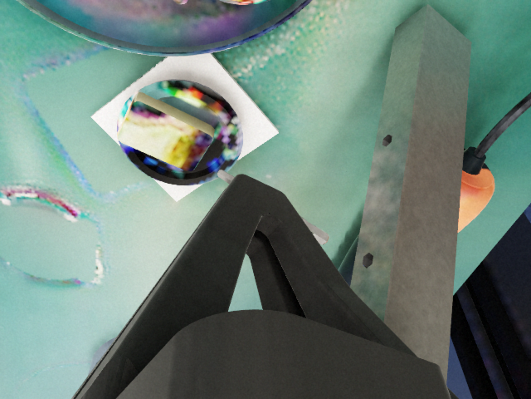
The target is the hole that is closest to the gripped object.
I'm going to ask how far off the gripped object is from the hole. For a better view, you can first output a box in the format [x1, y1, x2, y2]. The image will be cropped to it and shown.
[280, 200, 400, 320]
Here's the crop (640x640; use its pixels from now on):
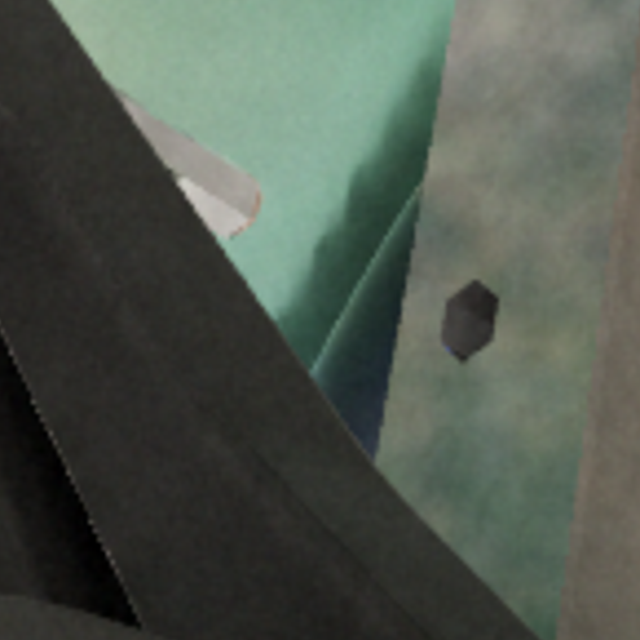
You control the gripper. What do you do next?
Tilt the gripped object's rear end 4° toward the bottom of the picture and 7° nearer to the camera, pivoting on its leading end. Move the gripped object 0.24 cm further from the camera. Then guide it straight in.
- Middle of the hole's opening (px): [469, 320]
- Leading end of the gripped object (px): [248, 211]
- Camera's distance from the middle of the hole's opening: 14.0 cm
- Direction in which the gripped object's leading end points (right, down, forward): [0.81, 0.51, 0.28]
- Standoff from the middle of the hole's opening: 1.73 cm
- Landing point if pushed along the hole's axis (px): [491, 337]
